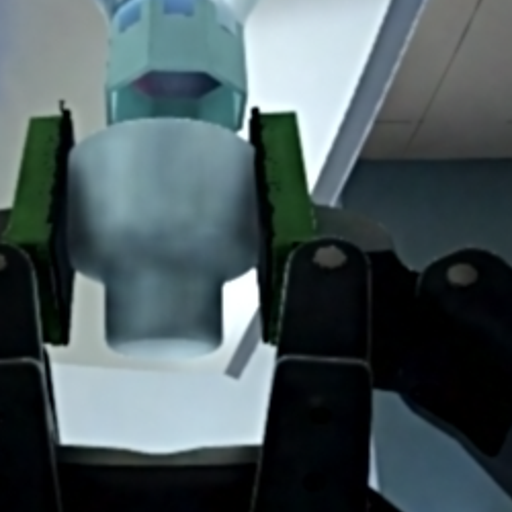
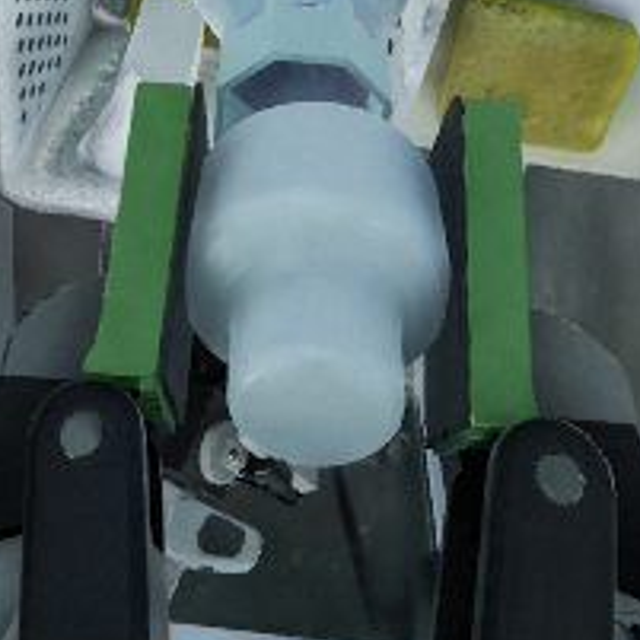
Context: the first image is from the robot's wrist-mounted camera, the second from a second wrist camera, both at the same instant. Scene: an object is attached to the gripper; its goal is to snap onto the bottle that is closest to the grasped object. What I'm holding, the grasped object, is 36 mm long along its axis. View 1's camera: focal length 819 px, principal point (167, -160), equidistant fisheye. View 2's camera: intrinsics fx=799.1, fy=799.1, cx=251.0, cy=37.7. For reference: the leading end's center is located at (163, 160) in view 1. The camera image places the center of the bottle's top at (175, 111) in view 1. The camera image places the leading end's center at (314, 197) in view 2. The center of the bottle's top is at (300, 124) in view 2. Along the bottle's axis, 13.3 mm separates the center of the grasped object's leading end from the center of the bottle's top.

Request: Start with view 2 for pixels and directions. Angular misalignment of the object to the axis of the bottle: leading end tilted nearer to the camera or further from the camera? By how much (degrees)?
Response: 8° further
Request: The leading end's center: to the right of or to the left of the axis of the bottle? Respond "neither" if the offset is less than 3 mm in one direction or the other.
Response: neither
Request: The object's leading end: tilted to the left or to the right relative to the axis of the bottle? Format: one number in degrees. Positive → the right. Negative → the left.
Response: 0
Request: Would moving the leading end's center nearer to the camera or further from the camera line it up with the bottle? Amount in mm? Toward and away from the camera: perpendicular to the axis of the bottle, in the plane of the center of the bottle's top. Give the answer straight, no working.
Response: 2.2 mm nearer
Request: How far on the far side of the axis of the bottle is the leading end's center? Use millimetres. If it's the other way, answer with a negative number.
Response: 2.2
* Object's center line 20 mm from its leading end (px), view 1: (163, 262)
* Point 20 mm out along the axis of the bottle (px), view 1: (175, 197)
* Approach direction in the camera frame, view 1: [0.01, -0.54, 0.84]
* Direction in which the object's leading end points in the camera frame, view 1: [-0.01, -0.66, 0.75]
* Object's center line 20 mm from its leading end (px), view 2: (314, 301)
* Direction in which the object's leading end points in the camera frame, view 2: [0.06, -0.46, 0.88]
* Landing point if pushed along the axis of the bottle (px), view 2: (313, 134)
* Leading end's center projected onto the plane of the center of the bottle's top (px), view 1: (164, 104)
